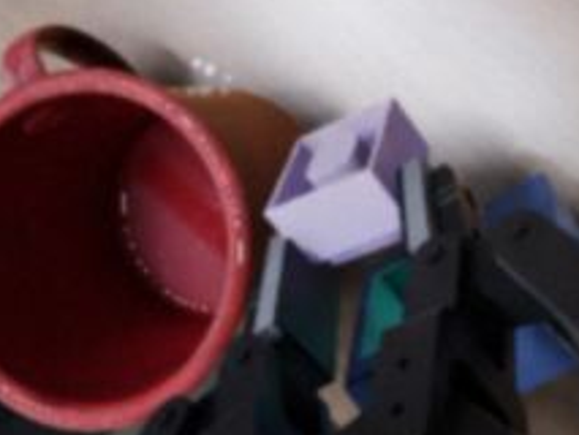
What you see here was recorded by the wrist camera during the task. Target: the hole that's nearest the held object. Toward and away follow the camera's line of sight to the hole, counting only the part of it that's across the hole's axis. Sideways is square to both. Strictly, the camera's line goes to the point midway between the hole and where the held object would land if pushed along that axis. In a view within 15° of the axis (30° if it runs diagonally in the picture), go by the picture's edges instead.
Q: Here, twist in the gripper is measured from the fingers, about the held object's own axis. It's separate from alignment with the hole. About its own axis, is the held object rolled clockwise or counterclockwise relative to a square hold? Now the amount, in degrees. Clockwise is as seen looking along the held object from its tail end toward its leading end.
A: 13° clockwise
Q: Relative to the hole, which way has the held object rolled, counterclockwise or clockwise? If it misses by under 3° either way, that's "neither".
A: clockwise
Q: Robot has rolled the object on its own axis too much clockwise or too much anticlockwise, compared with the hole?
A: clockwise
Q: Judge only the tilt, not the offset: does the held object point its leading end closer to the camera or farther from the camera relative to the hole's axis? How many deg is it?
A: 7° farther
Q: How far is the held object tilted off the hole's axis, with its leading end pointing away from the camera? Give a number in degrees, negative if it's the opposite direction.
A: 7
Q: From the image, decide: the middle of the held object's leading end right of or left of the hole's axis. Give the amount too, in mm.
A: 0.3 mm right
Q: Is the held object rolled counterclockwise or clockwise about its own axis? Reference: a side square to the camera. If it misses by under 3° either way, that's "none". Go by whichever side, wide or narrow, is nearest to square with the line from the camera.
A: clockwise
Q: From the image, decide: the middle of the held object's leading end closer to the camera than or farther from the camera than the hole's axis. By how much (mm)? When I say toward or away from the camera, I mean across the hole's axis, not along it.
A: 0.0 mm
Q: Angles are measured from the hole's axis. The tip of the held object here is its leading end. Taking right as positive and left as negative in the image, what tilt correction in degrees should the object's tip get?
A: -2°
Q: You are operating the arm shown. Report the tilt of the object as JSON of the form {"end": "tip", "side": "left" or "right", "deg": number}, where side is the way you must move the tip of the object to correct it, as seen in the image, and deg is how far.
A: {"end": "tip", "side": "left", "deg": 2}
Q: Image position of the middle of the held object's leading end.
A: [381, 217]
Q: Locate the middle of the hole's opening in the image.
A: [426, 282]
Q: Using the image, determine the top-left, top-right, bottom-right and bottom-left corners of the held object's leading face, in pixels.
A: [351, 201], [430, 169], [416, 235], [329, 268]
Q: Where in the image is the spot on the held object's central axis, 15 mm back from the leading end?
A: [350, 177]
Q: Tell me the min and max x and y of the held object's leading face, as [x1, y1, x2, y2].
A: [329, 169, 430, 268]
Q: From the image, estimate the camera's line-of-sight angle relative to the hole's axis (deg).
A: 63
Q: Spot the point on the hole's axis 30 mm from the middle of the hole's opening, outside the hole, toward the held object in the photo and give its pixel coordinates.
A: [367, 198]
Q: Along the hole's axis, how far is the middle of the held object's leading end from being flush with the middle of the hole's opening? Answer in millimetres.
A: 23.3 mm
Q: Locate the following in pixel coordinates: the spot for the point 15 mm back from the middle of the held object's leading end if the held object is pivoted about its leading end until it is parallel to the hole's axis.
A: [350, 173]
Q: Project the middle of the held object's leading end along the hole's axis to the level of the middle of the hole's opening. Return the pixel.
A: [426, 281]
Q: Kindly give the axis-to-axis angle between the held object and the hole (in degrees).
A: 8
